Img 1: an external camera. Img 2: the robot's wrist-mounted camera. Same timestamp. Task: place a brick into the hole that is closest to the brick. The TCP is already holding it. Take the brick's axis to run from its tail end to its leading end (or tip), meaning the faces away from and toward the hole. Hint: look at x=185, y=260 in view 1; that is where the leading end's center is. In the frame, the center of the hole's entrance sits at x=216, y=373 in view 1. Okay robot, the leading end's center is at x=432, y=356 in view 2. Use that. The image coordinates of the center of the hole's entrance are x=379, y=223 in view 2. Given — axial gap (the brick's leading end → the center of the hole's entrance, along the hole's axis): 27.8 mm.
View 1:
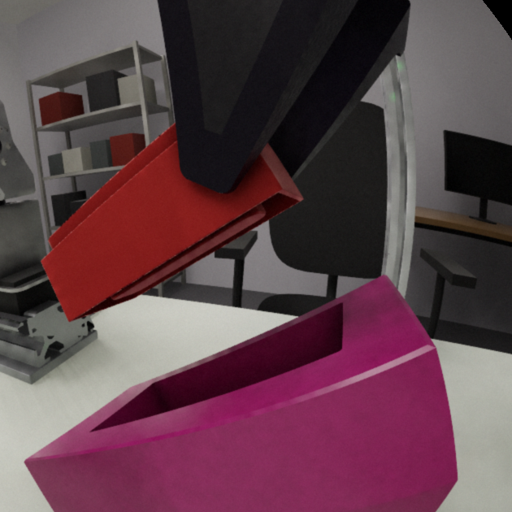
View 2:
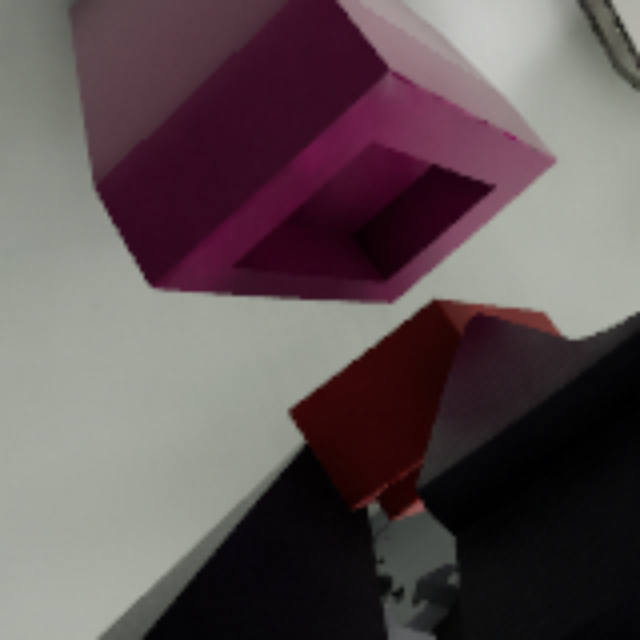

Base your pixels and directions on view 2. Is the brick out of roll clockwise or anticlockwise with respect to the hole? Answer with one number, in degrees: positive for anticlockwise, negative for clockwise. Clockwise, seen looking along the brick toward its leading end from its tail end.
-1
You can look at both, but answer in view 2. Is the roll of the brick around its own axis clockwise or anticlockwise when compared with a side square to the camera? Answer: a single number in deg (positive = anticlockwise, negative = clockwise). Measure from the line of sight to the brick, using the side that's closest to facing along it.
18
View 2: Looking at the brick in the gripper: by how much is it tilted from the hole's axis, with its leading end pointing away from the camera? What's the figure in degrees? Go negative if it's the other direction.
1
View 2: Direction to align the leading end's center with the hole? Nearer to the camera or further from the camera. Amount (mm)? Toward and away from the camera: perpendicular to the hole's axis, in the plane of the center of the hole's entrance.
Further, 2 mm
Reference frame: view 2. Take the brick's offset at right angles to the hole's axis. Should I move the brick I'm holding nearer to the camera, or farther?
I should move it farther.
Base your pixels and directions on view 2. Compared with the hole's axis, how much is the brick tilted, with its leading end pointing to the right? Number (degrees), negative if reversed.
2
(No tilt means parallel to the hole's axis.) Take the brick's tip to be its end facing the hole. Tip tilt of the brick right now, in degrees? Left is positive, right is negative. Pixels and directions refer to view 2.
-2°
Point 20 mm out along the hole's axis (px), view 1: x=178, y=300
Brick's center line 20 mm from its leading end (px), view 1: x=148, y=193
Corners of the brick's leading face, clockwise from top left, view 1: x=67, y=322, x=282, y=188, x=304, y=199, x=134, y=298
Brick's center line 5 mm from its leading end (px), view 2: x=447, y=378
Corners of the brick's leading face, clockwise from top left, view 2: x=285, y=411, x=434, y=297, x=544, y=310, x=430, y=398
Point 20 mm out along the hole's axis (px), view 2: x=439, y=304
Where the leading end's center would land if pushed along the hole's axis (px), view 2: x=348, y=242
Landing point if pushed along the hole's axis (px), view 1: x=237, y=359
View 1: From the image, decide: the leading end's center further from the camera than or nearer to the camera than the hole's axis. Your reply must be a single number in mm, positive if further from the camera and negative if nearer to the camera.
4
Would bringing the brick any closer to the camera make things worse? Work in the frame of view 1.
No
